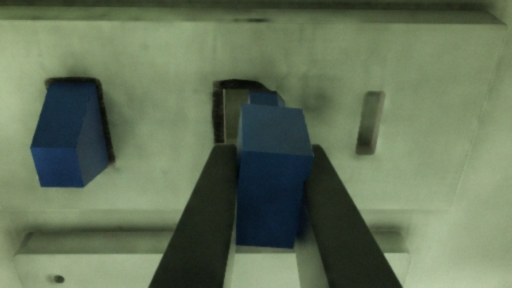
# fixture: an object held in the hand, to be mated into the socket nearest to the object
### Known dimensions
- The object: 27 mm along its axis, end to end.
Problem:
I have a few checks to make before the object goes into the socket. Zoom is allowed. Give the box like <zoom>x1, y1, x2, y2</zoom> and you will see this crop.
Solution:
<zoom>160, 0, 390, 230</zoom>
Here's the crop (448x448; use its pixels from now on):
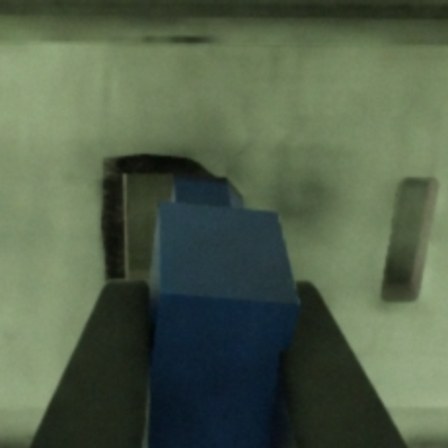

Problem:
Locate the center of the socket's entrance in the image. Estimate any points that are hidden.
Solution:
(166, 244)

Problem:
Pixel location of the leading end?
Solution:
(200, 241)

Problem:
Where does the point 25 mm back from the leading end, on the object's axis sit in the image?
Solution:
(212, 383)

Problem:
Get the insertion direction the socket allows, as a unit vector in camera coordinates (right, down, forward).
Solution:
[-0.02, -0.55, 0.84]

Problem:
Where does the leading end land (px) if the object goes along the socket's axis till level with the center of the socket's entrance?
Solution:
(198, 224)

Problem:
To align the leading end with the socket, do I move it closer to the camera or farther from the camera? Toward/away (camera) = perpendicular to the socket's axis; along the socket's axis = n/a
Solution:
Farther

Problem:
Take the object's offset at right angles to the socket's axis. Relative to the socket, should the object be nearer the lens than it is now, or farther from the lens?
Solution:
Farther

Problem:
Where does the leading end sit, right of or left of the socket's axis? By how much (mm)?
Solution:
Right, 3.9 mm
